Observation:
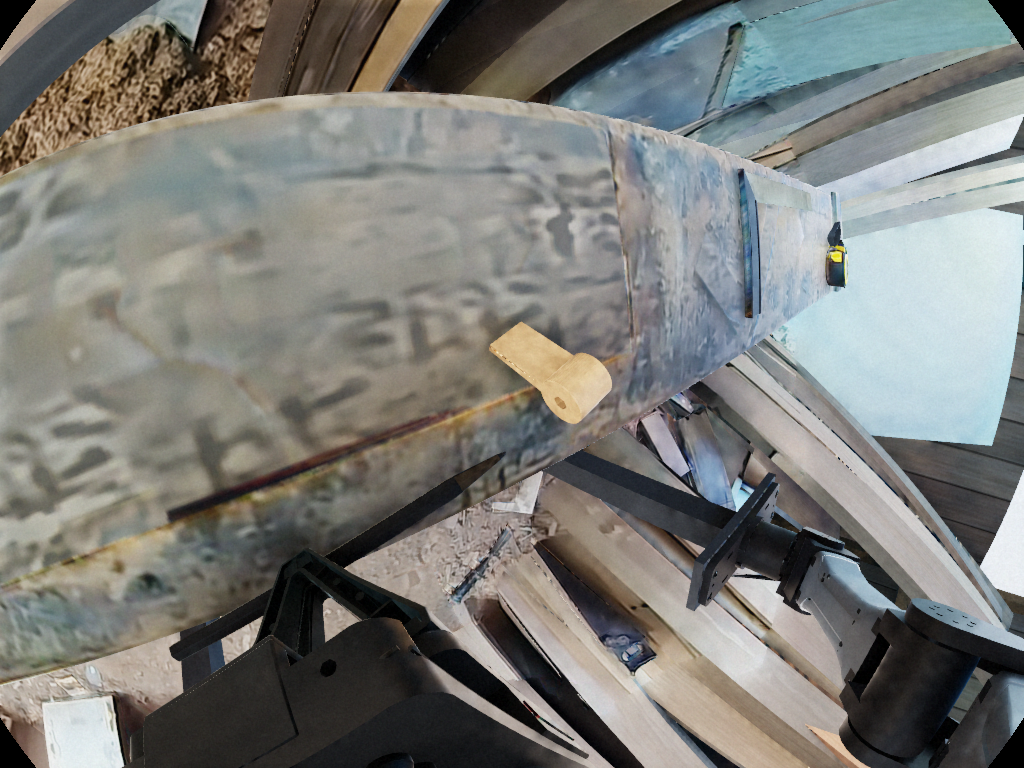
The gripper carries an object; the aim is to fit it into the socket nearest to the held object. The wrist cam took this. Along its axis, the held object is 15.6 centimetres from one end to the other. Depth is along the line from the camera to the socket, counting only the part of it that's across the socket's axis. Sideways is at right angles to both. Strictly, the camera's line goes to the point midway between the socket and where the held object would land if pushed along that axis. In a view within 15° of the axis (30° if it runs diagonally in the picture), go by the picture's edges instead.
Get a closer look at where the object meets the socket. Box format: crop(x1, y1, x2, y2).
crop(450, 380, 600, 530)
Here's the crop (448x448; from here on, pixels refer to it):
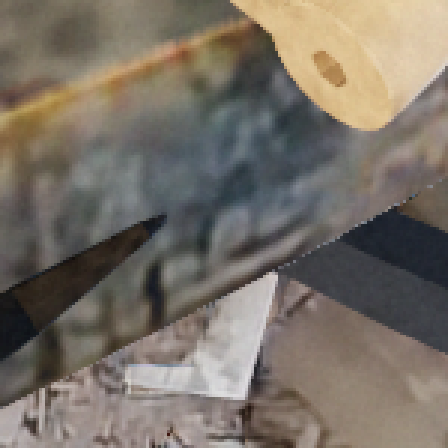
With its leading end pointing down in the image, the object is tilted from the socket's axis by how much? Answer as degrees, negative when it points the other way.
+8
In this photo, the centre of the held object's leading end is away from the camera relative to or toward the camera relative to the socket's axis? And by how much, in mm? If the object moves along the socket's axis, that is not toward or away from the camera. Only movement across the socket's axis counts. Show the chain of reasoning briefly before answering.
Leading end at (166, 216), socket at (330, 69)
Gap along the axis ≈ 29.1 mm
Pushed straight in, it lands at (329, 66)
Its miss has a component of 1.2 px toward the camera
Scale that way ≈ 3.67 px/mm
Offset = 1.2 / 3.67 = 0.3 mm
Answer: Toward, 0.3 mm
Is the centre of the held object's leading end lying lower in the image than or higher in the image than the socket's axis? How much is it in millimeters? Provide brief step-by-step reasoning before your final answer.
Leading end at (166, 216), socket at (330, 69)
Gap along the axis ≈ 29.1 mm
Pushed straight in, it lands at (329, 66)
Its miss has a component of 2.6 px up in the image
Scale that way ≈ 7.92 px/mm
Offset = 2.6 / 7.92 = 0.3 mm
Answer: Higher, 0.3 mm
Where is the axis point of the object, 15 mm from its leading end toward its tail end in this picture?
(59, 286)
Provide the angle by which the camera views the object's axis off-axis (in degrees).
79 degrees
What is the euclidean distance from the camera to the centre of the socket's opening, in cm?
15.9 cm
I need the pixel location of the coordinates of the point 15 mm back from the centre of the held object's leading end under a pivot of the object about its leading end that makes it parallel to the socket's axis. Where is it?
(72, 300)
